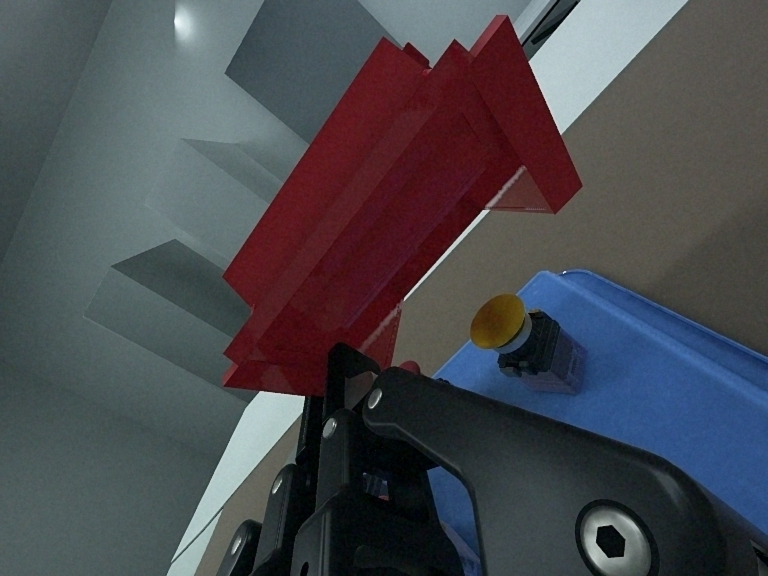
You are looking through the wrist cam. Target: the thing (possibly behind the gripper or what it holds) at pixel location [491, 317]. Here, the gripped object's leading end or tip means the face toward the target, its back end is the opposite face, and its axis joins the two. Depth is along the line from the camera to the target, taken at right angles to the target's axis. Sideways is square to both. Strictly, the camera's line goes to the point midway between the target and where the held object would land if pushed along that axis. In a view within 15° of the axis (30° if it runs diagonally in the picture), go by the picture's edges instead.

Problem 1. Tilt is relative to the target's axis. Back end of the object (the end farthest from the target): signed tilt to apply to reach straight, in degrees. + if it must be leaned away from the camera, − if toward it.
-12.3°
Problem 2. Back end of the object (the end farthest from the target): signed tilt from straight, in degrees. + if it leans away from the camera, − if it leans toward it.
12.3°
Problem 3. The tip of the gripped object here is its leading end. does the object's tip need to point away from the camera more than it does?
yes
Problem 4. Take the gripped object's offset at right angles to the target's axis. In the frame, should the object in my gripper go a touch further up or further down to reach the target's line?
down
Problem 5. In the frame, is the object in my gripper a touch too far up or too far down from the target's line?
up
